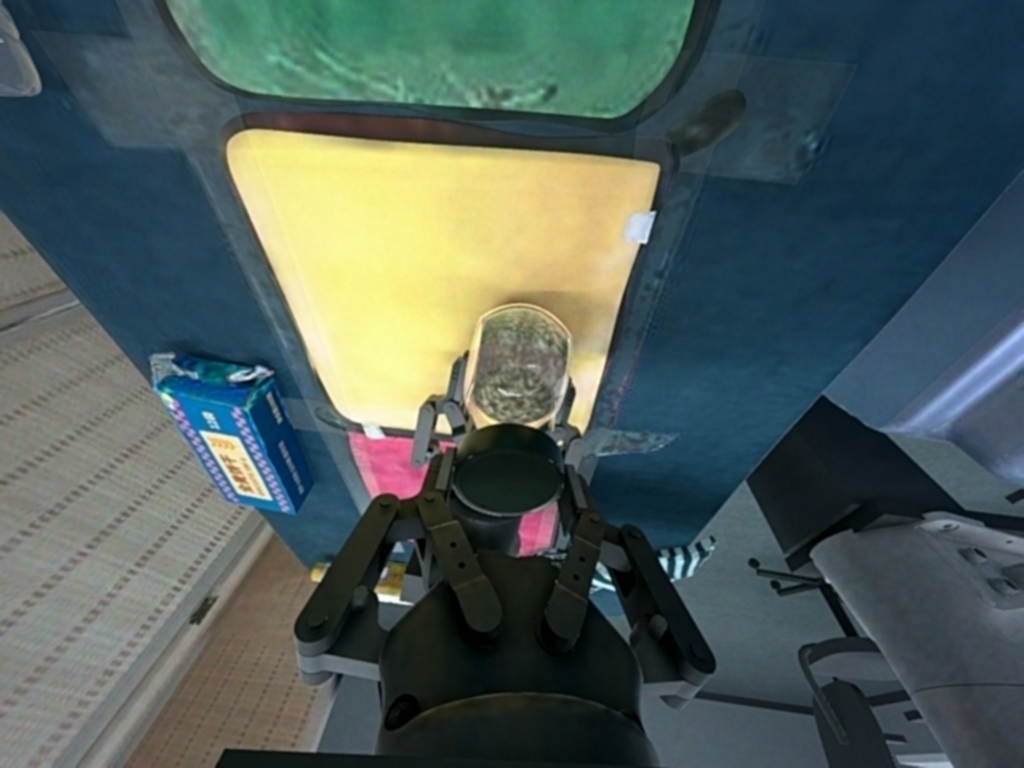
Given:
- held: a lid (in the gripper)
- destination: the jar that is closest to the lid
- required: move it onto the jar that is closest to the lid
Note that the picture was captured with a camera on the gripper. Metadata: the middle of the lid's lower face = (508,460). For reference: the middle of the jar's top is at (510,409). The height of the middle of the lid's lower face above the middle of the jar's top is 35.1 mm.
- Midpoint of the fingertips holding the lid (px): (507,468)
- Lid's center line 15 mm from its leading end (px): (508,481)
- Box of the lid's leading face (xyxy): [455, 422, 562, 491]
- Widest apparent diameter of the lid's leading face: 107 px
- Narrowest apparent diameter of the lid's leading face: 69 px
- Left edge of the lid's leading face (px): (455,456)
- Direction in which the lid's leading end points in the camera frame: [0.01, -0.60, 0.80]
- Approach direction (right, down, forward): [0.11, -0.63, 0.77]
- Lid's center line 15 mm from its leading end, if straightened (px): (505,481)
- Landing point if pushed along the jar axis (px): (514,419)
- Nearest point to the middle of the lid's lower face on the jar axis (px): (504,450)
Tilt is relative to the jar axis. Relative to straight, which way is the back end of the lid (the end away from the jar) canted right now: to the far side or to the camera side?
Camera side
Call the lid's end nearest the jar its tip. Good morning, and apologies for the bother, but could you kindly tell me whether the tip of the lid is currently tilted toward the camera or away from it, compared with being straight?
Away
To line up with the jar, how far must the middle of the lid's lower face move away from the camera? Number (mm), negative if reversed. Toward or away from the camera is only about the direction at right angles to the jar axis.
-9.2
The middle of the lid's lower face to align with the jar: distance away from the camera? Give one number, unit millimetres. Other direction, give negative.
-9.2
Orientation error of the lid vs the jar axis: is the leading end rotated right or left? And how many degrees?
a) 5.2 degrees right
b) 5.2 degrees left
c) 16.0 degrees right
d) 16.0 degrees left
b
